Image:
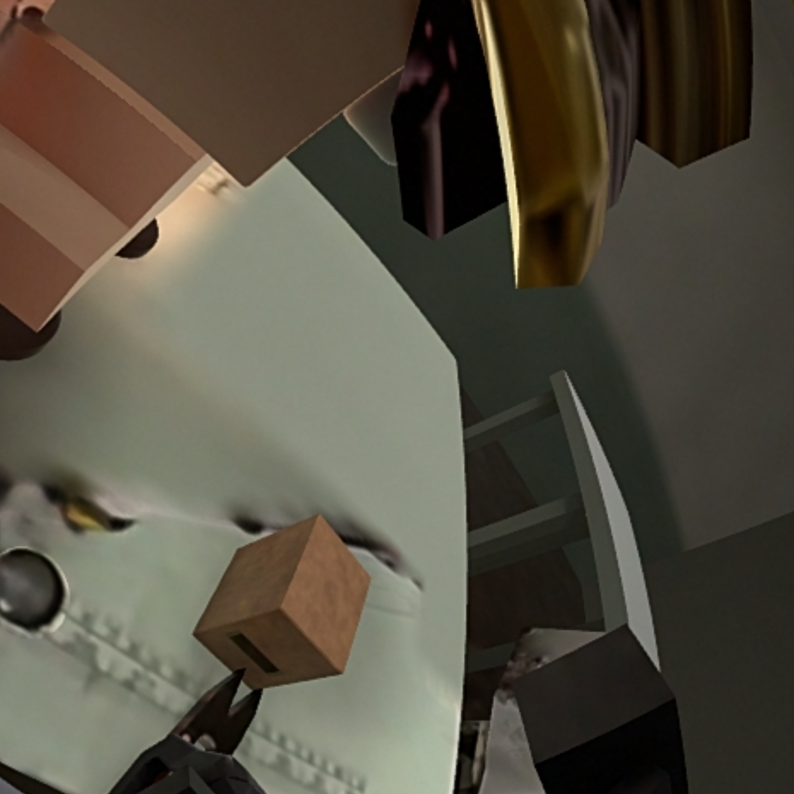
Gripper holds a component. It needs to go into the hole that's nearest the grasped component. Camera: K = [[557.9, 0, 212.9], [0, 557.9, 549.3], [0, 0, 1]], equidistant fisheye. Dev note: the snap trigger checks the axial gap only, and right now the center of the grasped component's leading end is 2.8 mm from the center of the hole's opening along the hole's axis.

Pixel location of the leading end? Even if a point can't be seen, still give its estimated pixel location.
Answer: [250, 678]

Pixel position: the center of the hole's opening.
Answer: [254, 654]

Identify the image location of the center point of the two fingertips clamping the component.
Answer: [184, 769]

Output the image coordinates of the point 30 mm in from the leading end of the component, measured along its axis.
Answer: [207, 736]

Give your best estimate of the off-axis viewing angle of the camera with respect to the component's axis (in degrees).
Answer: 58°

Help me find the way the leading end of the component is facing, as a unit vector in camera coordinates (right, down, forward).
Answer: [0.54, -0.55, 0.64]

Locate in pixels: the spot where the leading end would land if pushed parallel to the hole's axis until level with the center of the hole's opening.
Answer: [253, 672]

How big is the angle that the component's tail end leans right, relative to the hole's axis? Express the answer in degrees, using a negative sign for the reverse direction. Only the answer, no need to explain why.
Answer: -11

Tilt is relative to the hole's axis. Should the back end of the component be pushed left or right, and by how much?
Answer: Right, 11°

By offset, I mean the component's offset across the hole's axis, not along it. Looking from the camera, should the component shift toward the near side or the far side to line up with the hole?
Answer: Near side

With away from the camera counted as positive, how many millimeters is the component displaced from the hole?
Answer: 12.7 mm

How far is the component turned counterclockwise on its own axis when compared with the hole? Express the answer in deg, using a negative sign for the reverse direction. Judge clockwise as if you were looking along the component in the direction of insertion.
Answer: 3
